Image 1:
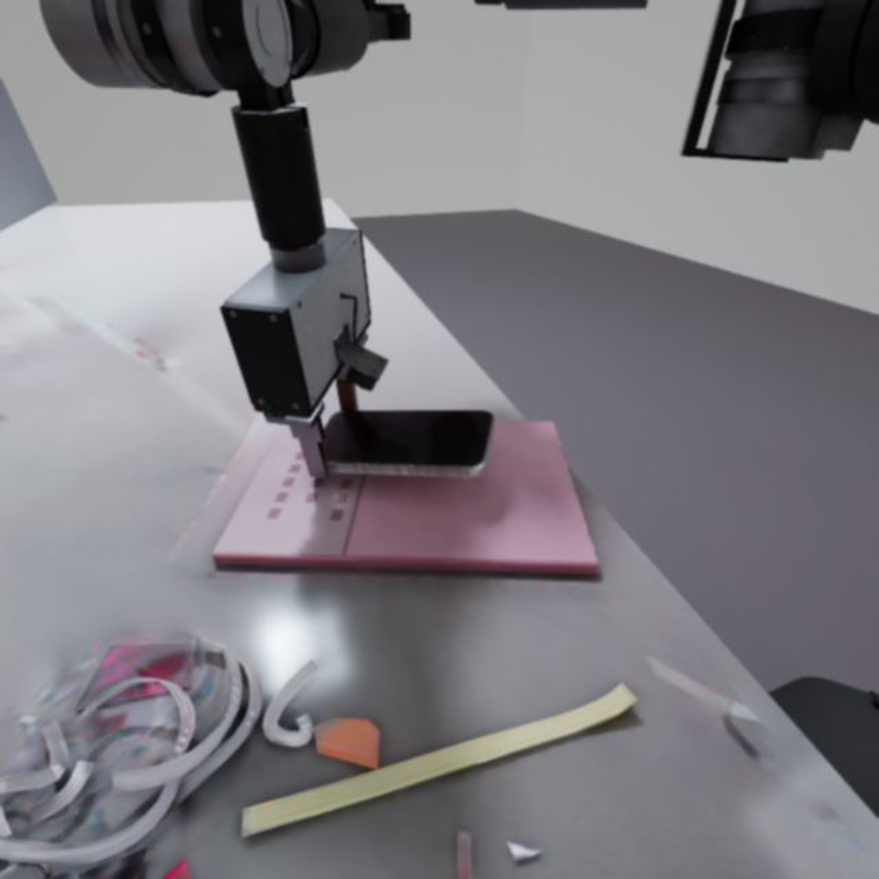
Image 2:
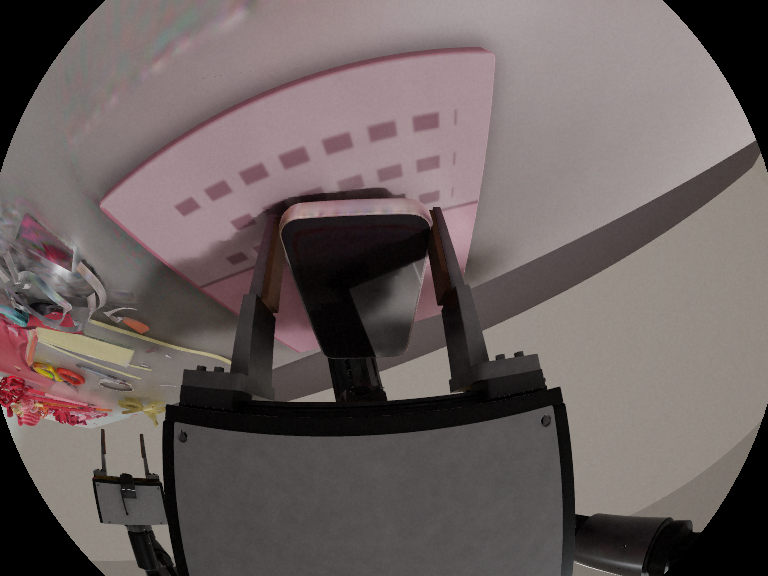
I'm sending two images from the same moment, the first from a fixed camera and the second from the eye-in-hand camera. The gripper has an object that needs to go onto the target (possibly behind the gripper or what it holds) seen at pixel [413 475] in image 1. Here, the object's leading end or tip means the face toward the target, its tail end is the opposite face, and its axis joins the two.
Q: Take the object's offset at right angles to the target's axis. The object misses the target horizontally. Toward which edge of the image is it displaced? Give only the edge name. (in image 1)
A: left
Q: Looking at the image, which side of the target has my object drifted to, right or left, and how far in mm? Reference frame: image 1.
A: Left, 8.2 mm
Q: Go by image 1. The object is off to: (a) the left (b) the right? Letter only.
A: a
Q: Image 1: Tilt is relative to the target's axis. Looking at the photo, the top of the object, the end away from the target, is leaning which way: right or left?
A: left
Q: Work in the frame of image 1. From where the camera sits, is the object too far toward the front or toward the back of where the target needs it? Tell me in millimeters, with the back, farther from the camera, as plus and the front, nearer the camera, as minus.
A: +12.2 mm
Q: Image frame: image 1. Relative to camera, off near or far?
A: Far
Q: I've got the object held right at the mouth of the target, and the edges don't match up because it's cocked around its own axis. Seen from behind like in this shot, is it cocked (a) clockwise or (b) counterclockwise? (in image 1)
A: a
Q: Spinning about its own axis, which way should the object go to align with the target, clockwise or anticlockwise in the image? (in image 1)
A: It should go anticlockwise.
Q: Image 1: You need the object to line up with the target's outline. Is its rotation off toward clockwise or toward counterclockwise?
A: It's off toward clockwise.
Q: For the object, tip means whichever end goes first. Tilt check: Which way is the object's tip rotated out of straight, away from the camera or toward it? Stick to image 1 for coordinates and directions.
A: The tip is rotated 7° away from the camera.
